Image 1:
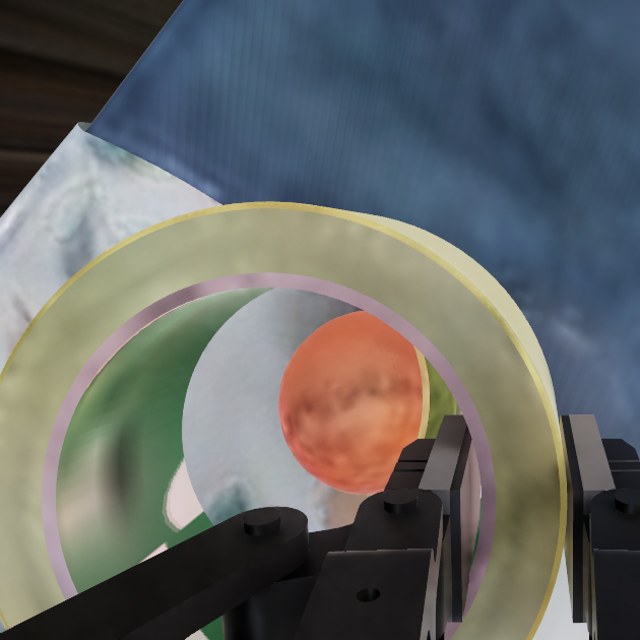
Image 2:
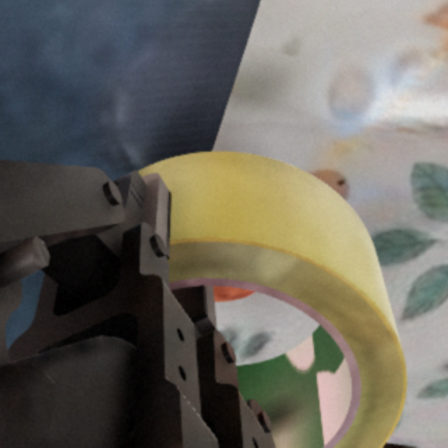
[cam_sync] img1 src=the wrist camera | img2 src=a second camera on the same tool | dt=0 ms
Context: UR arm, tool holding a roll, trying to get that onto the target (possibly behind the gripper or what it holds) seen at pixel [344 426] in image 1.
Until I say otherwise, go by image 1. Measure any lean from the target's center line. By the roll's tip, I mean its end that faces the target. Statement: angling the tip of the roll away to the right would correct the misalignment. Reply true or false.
true
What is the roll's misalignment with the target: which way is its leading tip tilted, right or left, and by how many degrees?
Left, 3 degrees
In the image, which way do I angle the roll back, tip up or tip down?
Tip up
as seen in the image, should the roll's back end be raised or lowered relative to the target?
it should be lowered.
